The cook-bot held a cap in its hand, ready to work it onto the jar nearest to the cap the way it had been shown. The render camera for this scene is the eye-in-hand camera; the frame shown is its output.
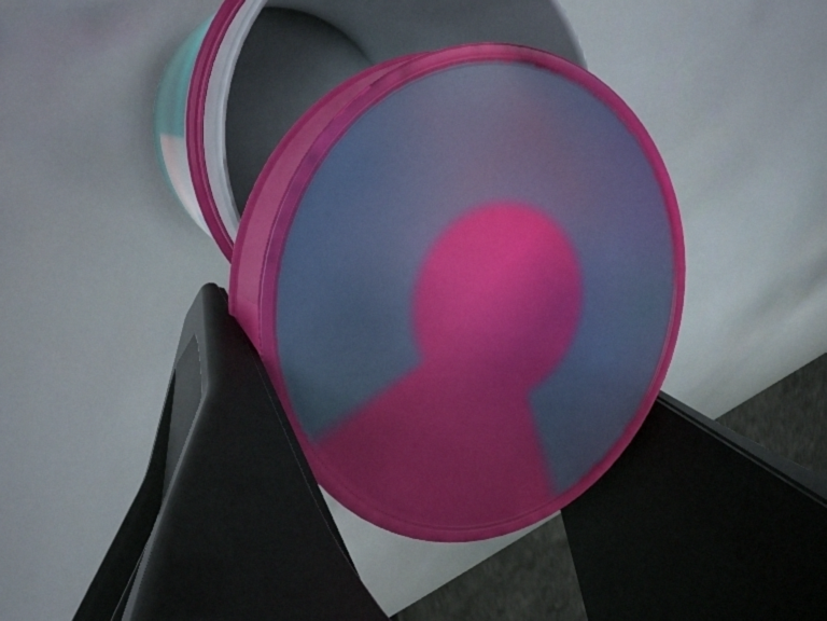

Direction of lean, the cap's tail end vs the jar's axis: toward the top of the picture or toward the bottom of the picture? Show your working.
Leading end at [459, 293]
10 mm back along its center line: [494, 302]
If it were straight, that would be at [492, 307]
The difference has a component of 5.6 px toward the top of the picture
At about 6.78 px/mm, that's 5.6 / 6.78 = 0.8 mm
Its tail end leans asin(0.8 / 10) = 5° that way, so its leading end points toward the bottom of the picture
Answer: Up

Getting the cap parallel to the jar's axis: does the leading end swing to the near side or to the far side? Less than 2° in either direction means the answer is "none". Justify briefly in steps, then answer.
If it were straight, the cap would be seen about 32° from end-on
It's seen about 32° from end-on
Its tail end leans 32 - 32 = 0°
Answer: none

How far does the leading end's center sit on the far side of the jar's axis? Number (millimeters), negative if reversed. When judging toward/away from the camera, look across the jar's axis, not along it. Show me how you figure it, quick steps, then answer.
Leading end at [459, 293], jar at [430, 146]
Gap along the axis ≈ 10.4 mm
Pushed straight on, it lands at [430, 280]
Its miss has a component of 34.9 px to the far side
Scale that way ≈ 5.28 px/mm
Offset = 34.9 / 5.28 = 6.6 mm
Answer: 6.6
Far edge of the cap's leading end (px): [626, 328]
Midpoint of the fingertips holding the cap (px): [394, 326]
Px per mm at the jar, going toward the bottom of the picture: 6.2
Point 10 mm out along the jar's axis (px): [459, 148]
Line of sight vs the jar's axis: 27°
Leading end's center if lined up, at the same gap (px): [460, 149]
